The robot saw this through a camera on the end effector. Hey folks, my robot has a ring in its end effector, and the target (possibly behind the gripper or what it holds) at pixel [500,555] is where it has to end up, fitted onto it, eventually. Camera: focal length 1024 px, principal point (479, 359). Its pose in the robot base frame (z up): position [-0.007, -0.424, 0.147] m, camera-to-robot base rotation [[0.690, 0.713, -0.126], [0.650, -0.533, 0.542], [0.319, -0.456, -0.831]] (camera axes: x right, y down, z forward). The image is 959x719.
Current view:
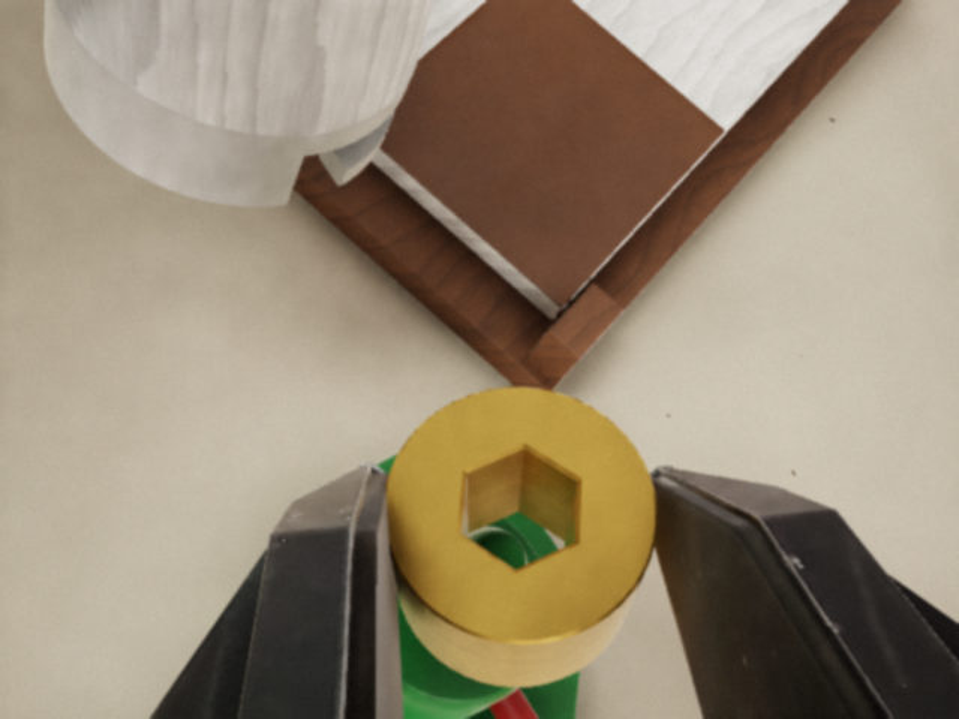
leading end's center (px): (514, 565)
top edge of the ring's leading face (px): (512, 456)
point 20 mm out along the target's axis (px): (569, 495)
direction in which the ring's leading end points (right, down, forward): [0.00, 0.51, 0.86]
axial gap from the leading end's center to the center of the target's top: 5.4 mm
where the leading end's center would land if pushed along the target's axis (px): (497, 579)

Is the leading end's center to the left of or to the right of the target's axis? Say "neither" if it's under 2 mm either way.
neither

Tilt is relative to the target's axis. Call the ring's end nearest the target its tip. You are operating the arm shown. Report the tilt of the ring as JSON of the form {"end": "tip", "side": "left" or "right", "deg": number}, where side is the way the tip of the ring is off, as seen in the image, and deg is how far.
{"end": "tip", "side": "right", "deg": 18}

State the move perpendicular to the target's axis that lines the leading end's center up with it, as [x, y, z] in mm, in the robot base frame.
[-1.6, 2.3, 0.0]

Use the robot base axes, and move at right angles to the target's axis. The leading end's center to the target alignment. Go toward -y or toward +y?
+y

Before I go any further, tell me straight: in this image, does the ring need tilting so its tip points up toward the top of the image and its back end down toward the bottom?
Yes

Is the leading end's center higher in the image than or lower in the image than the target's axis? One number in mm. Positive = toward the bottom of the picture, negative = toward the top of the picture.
2.8
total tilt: 19 deg
